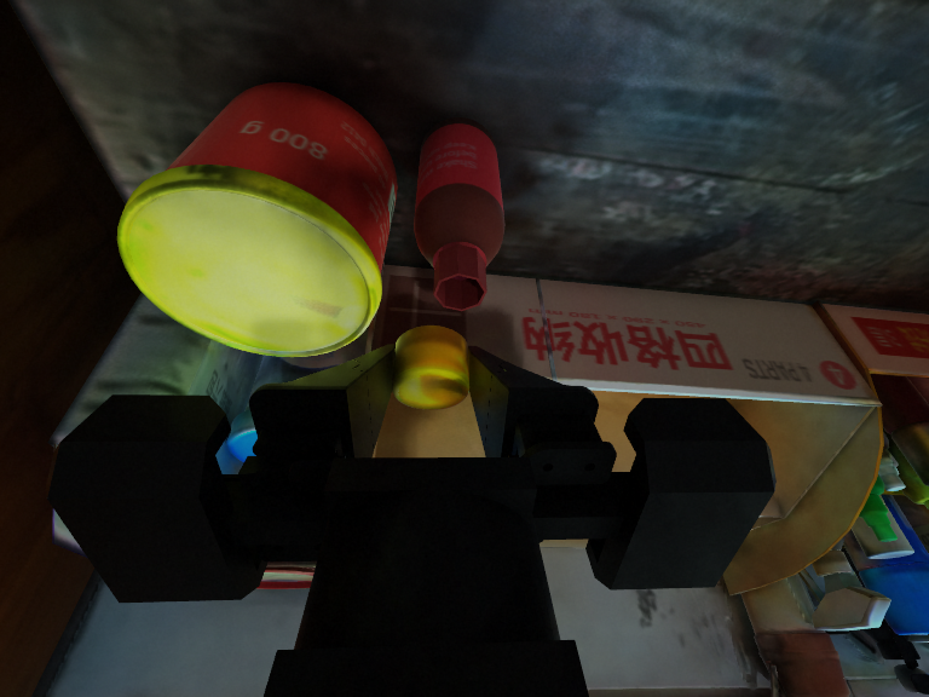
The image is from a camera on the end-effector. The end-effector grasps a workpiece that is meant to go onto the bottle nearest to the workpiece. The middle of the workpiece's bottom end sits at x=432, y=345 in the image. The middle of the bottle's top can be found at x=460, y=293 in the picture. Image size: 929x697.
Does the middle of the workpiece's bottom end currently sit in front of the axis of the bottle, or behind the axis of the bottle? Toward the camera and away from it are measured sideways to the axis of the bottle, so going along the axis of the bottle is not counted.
in front
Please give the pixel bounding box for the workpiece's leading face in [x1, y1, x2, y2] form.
[397, 323, 466, 365]
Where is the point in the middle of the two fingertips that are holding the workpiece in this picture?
x=435, y=351
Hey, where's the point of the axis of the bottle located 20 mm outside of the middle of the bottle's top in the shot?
x=460, y=321
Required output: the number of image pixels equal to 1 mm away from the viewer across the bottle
1.3
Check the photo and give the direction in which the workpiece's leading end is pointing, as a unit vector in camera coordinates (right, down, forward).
[-0.02, -0.80, 0.60]
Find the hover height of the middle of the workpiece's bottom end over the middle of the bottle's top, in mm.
38 mm
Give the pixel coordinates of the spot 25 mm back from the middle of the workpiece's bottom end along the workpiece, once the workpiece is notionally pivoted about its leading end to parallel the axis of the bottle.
x=430, y=390
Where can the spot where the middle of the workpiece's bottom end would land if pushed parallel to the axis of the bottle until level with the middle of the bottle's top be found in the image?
x=434, y=288
